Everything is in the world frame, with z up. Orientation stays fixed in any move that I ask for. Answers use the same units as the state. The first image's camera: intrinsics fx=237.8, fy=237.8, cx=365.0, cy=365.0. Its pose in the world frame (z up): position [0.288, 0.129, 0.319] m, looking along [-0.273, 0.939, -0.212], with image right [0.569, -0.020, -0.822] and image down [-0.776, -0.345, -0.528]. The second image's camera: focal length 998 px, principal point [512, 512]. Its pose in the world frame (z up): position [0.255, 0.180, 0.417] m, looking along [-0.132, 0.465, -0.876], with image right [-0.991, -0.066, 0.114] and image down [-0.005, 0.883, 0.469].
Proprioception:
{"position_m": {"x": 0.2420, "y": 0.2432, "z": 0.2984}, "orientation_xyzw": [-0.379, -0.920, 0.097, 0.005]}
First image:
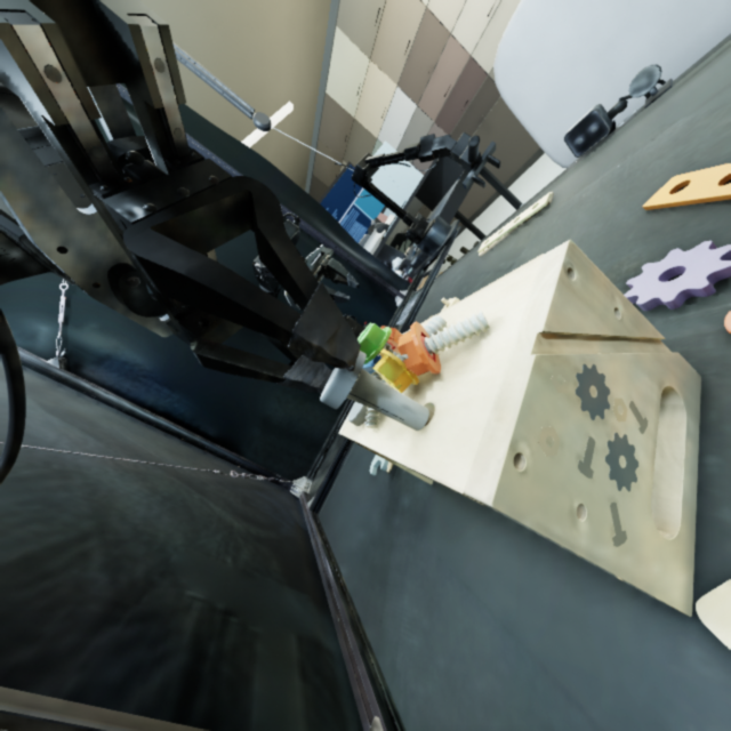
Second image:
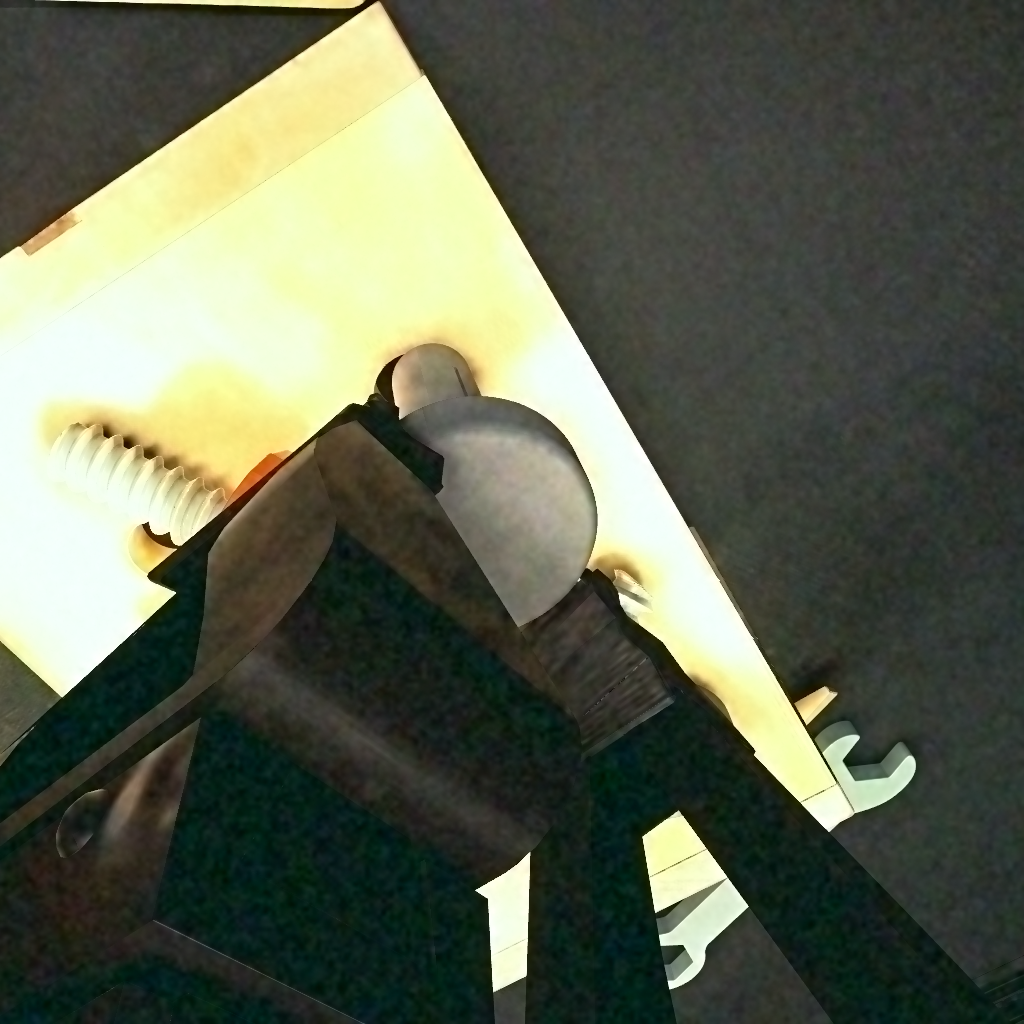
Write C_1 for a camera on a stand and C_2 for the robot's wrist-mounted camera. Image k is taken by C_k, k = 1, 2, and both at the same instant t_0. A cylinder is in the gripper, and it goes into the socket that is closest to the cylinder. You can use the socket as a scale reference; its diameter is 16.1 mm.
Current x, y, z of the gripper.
{"x": 0.2420, "y": 0.2432, "z": 0.2984}

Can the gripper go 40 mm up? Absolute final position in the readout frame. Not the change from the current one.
{"x": 0.2420, "y": 0.2432, "z": 0.3384}

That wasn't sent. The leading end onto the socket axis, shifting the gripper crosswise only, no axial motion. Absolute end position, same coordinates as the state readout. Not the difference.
{"x": 0.2441, "y": 0.2467, "z": 0.2984}
